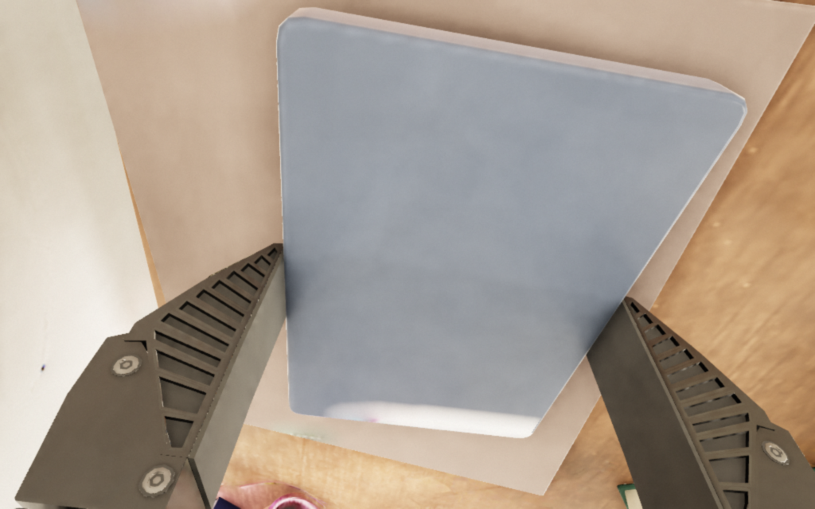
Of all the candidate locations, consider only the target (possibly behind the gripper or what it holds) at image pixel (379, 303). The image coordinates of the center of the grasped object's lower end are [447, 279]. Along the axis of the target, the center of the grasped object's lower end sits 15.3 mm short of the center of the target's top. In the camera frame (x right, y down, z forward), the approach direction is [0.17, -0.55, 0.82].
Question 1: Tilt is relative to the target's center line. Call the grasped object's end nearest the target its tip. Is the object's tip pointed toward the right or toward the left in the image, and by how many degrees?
Toward the left, 8.7°

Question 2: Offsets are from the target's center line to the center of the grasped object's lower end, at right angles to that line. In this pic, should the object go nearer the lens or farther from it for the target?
Farther

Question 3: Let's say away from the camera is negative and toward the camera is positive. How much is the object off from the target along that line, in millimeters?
+32.3 mm

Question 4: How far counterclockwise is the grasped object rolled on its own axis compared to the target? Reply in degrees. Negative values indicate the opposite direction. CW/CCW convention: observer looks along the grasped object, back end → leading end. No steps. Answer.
-3.5

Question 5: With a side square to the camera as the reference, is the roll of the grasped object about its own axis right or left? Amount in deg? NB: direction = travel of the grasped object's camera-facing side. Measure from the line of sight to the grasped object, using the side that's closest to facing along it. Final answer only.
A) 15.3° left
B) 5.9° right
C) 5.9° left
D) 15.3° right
D

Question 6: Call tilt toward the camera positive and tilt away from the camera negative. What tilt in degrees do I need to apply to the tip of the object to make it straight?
-3.2°

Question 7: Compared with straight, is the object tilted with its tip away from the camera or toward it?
It's tilted with its tip toward the camera.

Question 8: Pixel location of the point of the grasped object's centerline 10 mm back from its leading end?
[449, 300]

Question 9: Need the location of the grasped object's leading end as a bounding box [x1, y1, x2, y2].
[288, 1, 728, 413]

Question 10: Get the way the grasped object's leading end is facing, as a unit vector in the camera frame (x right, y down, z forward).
[0.03, -0.63, 0.78]

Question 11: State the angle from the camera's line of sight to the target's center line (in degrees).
42.6°

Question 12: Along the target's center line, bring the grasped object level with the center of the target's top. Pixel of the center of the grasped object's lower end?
[451, 254]

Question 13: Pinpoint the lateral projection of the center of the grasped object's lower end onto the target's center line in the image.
[370, 328]

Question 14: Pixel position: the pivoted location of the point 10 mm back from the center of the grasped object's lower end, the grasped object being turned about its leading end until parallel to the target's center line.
[445, 298]

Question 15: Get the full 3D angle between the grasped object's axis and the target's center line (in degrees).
9.3°
